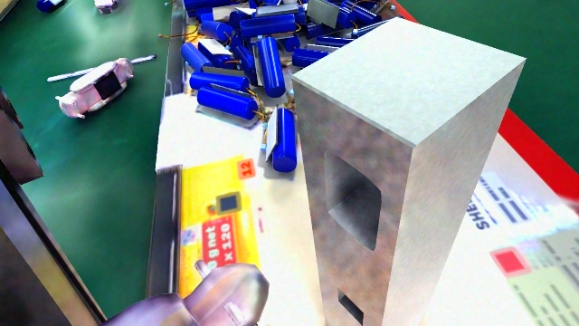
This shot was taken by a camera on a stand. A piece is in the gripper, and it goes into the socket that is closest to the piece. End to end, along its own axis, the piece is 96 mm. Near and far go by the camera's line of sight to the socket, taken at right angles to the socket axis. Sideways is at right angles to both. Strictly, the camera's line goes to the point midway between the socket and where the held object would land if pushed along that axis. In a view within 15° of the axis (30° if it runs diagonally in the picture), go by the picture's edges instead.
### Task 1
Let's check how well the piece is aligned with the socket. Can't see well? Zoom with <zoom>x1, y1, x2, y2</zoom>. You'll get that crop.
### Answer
<zoom>190, 66, 450, 326</zoom>
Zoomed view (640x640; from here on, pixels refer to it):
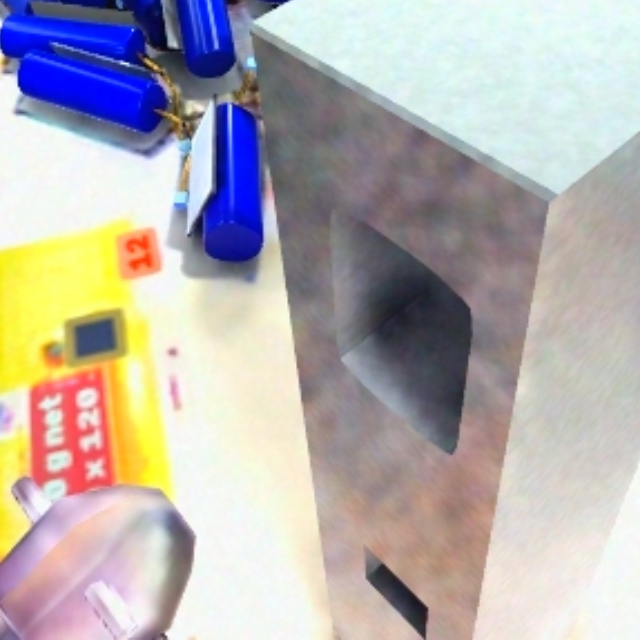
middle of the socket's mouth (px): (394, 337)
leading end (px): (178, 512)
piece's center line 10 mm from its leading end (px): (106, 577)
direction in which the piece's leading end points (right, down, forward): [0.74, -0.61, 0.28]
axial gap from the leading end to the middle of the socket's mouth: 31 mm
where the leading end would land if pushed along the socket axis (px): (378, 352)
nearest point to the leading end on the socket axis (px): (184, 505)
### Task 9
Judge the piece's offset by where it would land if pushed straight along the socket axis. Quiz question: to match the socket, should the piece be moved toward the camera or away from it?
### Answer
Toward it
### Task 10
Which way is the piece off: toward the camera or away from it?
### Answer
Away from the camera, 6 mm.
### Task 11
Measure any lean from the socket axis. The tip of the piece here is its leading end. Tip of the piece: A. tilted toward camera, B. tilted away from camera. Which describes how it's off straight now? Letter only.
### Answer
A
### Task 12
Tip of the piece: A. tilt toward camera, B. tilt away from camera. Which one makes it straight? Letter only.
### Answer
B
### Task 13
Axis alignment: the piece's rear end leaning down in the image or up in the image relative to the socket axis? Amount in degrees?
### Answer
3.7° down
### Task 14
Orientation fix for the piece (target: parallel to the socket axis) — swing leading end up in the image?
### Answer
no
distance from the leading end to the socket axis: 6 mm
